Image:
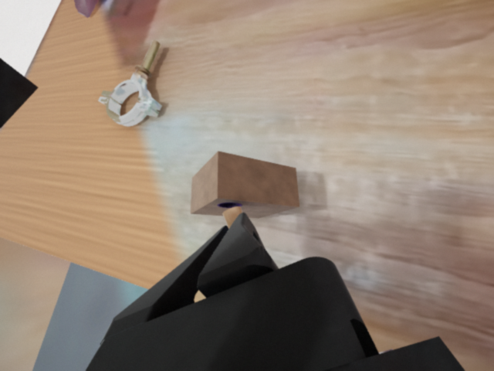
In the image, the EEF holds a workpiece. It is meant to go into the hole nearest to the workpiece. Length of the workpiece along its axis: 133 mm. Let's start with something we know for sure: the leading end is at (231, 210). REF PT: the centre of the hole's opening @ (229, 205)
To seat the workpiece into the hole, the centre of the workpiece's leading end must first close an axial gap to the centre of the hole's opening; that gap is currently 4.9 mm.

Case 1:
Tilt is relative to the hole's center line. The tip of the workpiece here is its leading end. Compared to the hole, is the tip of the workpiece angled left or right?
Left.
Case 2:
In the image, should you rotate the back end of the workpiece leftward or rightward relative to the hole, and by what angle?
Leftward, 19°
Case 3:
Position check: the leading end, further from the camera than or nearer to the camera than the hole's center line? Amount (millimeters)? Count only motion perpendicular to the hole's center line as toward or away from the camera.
Can't tell exactly from this view: somewhere between 19.0 mm nearer and 6.0 mm nearer. I'd look again from closer, or from another side.
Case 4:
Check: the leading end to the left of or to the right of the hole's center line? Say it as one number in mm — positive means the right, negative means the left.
1.2
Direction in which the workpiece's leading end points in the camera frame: [-0.36, -0.88, 0.32]
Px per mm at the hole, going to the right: 1.5
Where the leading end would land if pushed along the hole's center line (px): (231, 202)
